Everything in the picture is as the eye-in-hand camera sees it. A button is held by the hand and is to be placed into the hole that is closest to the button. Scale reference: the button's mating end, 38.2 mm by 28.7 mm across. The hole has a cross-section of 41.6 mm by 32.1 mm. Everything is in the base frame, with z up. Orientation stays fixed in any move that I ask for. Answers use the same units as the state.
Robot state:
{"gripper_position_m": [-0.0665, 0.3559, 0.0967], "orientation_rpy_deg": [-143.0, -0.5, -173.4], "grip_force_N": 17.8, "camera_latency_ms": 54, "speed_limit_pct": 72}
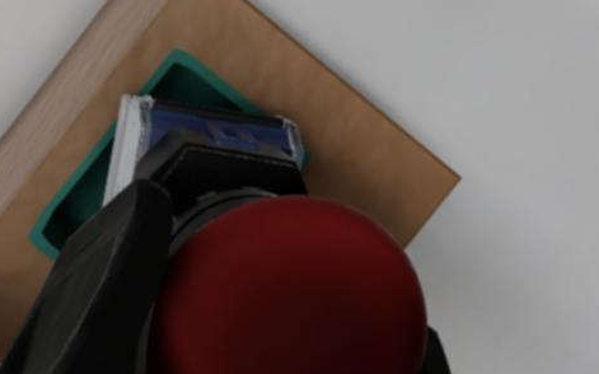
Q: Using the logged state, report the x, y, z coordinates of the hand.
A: [-0.0665, 0.3559, 0.0967]

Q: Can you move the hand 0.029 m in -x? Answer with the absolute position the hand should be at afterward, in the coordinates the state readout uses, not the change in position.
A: [-0.0955, 0.3559, 0.0967]
